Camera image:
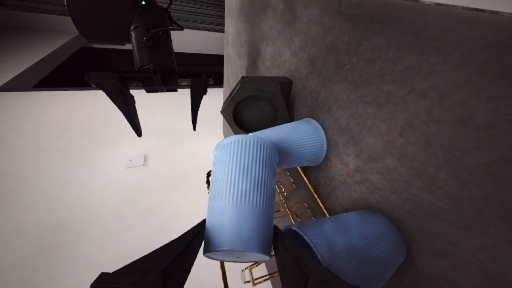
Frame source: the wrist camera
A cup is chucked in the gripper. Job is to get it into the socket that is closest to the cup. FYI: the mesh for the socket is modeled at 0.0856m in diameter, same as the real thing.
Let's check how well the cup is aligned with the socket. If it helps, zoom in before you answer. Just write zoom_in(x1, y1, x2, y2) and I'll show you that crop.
zoom_in(110, 28, 370, 288)
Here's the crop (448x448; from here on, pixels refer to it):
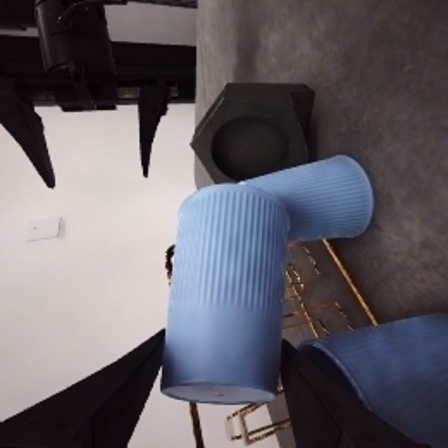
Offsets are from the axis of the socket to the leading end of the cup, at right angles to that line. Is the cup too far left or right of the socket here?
left
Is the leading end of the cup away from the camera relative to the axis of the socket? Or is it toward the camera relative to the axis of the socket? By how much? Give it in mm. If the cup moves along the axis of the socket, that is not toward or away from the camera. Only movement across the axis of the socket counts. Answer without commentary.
toward, 7.5 mm
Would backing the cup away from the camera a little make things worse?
No
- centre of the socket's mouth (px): x=250, y=153
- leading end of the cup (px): x=234, y=223
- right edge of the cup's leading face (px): x=288, y=227
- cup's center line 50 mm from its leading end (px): x=228, y=285
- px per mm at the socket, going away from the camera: 0.8
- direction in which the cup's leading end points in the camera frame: [0.02, -0.71, 0.70]
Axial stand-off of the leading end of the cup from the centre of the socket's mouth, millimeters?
Unclear at this size: roughly 84 to 114 mm. A closer look would settle it.
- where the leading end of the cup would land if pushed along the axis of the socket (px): x=242, y=146
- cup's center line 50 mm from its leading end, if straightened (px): x=227, y=283
